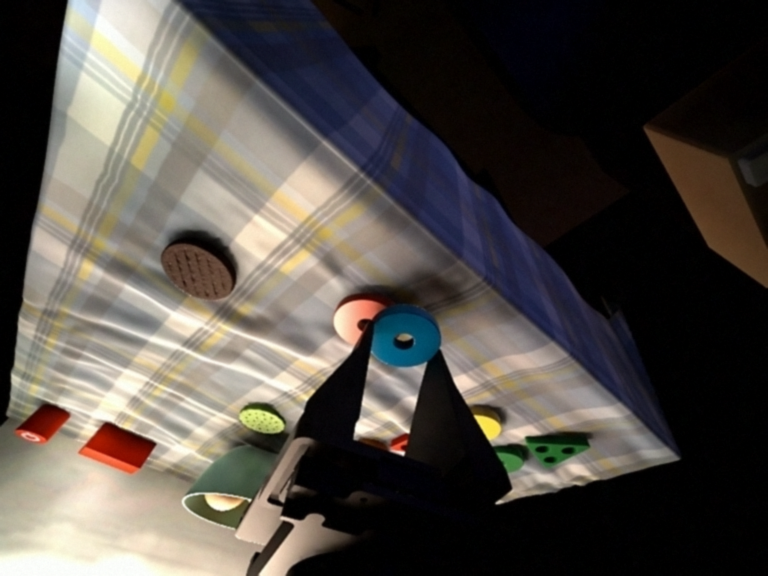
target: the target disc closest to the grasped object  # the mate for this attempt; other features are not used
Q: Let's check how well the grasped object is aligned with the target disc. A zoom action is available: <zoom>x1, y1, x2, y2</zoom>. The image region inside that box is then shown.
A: <zoom>310, 200, 540, 430</zoom>
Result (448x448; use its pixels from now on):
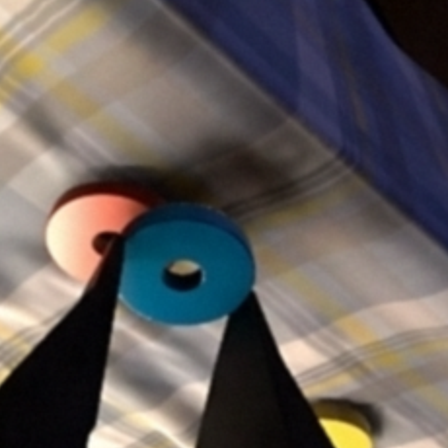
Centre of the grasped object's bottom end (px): [182, 258]
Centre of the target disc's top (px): [111, 245]
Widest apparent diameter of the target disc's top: 134 px
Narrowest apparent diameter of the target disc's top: 95 px
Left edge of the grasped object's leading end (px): [113, 250]
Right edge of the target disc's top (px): [178, 254]
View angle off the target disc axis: 46°
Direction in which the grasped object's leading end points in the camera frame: [0.06, -0.55, 0.83]
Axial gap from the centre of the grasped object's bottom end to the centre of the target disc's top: 6.2 mm
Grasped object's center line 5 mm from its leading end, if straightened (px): [181, 270]
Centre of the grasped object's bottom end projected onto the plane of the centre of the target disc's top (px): [183, 245]

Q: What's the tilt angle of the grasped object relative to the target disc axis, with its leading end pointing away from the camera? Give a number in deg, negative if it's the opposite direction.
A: 5

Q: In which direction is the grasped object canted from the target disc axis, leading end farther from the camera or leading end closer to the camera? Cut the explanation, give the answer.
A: Farther

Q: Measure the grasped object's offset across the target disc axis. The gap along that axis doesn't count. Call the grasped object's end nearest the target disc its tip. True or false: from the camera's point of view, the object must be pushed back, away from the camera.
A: True

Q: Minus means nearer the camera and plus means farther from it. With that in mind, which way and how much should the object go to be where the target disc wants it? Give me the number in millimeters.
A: +4.7 mm
